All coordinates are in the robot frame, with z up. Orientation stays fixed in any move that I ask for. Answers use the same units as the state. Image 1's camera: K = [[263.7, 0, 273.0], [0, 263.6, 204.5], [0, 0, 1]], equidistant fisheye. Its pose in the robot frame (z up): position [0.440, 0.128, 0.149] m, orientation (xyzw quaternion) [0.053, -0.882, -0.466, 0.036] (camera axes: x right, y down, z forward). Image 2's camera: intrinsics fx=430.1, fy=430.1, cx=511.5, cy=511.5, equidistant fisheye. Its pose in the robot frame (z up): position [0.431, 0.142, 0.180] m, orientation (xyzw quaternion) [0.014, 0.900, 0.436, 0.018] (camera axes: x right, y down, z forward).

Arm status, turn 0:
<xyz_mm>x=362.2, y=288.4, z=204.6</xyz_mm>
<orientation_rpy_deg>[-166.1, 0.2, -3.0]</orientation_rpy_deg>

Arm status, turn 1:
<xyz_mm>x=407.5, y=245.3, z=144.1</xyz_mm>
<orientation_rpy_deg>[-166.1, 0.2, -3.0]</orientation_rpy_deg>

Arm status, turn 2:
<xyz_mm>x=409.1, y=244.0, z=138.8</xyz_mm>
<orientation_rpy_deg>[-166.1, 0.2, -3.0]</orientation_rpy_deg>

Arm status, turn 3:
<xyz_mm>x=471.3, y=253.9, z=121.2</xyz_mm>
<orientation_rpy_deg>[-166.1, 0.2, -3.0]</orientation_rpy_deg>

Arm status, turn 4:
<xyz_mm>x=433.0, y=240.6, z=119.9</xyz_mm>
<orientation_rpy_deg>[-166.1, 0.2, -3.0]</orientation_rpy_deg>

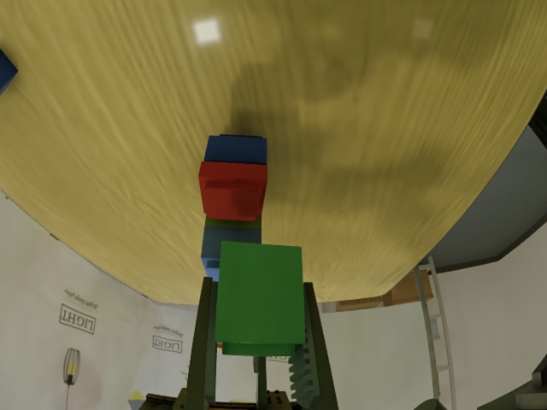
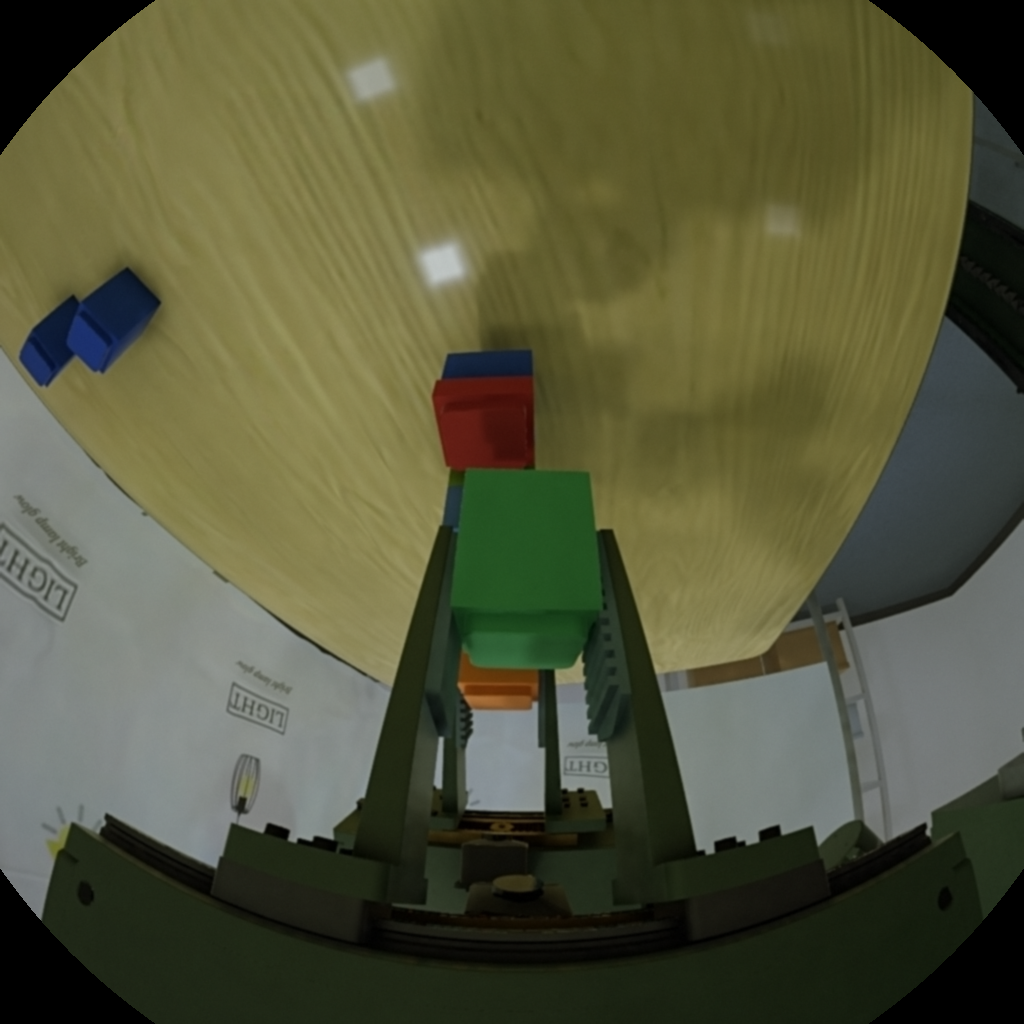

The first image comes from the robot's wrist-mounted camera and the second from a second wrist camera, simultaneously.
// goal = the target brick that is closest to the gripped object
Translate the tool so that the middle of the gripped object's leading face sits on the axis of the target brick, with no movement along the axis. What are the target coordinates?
x=446.3, y=239.3, z=119.9

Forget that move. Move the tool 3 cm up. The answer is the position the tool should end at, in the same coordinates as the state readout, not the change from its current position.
x=433.0, y=240.6, z=149.9

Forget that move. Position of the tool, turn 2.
x=409.1, y=244.0, z=138.8
